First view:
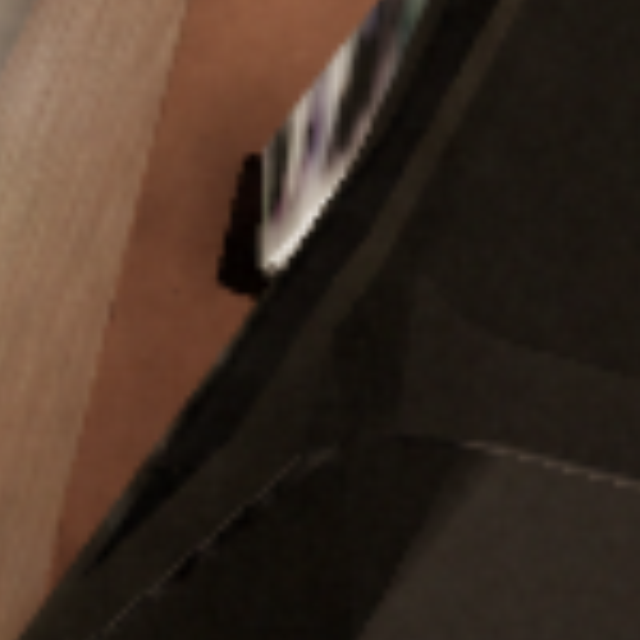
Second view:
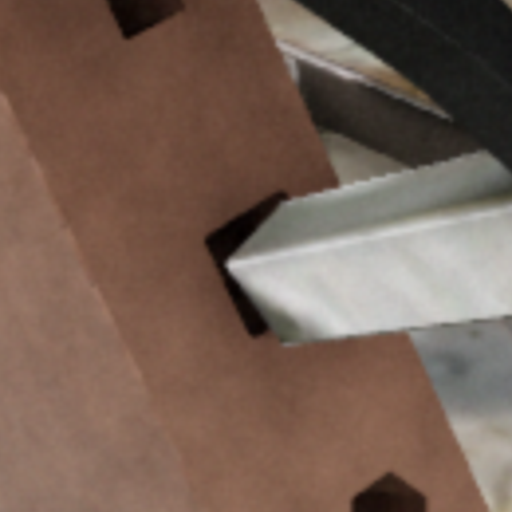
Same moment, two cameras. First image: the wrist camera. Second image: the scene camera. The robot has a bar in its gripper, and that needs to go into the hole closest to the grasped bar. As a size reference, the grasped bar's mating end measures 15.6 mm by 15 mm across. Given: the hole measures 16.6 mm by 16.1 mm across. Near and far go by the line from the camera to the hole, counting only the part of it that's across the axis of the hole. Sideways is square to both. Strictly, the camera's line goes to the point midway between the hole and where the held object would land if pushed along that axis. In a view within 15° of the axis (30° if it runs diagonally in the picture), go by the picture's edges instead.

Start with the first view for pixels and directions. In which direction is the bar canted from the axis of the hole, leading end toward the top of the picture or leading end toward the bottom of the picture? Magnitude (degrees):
down, 3°

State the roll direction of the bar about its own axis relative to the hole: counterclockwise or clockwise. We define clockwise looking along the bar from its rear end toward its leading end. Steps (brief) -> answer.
Across its leading end, its midline runs from (257, 212) to (392, 233)
Matched to the hole, that would run from (259, 200) to (392, 245)
So it's rolled about 11° counterclockwise
=> counterclockwise

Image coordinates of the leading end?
(326, 223)

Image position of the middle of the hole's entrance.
(299, 242)

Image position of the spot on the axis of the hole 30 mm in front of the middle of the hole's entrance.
(433, 118)

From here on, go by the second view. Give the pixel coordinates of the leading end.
(280, 274)

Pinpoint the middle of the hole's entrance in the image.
(267, 263)

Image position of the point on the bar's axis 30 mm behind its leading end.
(443, 245)

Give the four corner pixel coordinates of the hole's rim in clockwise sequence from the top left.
(202, 237), (283, 187), (330, 288), (251, 341)

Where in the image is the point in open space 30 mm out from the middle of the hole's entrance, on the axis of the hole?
(416, 249)

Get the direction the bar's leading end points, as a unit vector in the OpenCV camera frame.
[-0.43, 0.12, 0.90]

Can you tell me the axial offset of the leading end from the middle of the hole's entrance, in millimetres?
3.5 mm

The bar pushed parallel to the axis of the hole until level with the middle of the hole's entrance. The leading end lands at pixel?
(265, 275)

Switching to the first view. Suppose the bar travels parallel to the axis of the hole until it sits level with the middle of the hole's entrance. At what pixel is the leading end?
(311, 236)

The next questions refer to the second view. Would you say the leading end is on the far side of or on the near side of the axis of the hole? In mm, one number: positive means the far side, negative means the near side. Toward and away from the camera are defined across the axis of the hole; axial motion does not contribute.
-0.6

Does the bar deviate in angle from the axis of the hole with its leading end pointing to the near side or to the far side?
near side

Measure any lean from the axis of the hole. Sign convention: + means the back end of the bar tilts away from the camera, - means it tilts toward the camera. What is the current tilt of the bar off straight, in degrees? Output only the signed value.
+3
